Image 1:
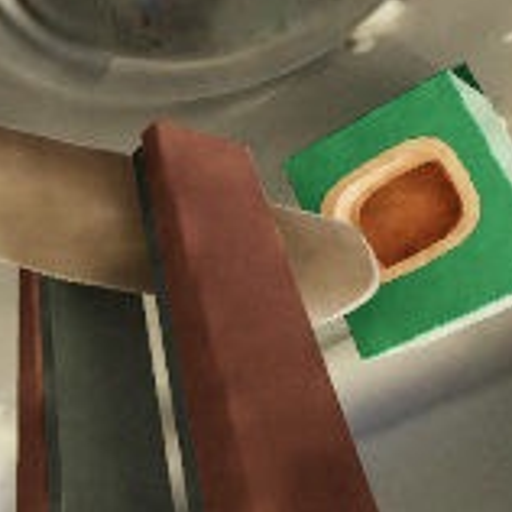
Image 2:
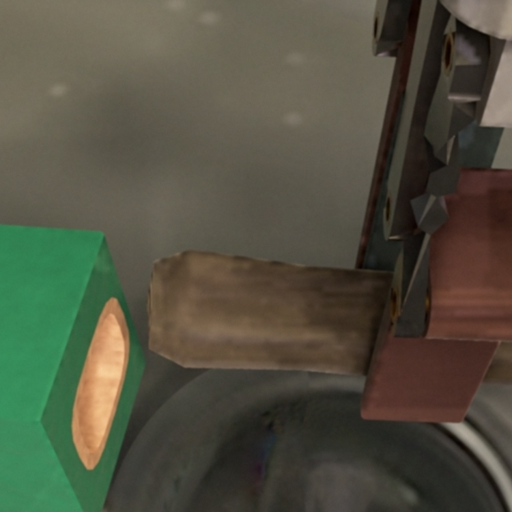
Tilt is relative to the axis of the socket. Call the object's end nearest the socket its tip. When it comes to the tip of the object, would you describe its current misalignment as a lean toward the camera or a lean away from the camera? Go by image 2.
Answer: Toward
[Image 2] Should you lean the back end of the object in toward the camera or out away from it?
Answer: toward
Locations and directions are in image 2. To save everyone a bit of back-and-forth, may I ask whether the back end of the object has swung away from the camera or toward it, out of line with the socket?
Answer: Away
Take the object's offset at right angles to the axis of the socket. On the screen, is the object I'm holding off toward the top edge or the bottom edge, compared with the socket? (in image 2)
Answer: top
